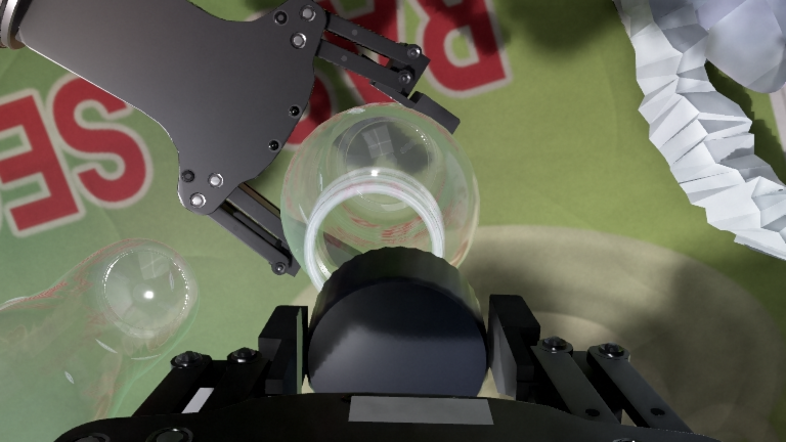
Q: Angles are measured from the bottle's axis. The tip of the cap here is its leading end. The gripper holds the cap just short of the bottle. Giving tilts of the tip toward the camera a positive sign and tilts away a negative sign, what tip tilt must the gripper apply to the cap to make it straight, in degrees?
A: -8.3°

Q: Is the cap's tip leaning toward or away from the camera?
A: It's leaning toward the camera.

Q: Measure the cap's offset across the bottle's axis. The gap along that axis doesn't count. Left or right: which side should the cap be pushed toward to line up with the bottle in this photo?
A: left

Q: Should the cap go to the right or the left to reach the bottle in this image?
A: The left

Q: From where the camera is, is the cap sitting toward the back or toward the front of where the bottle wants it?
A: back

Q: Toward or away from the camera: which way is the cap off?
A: Away from the camera
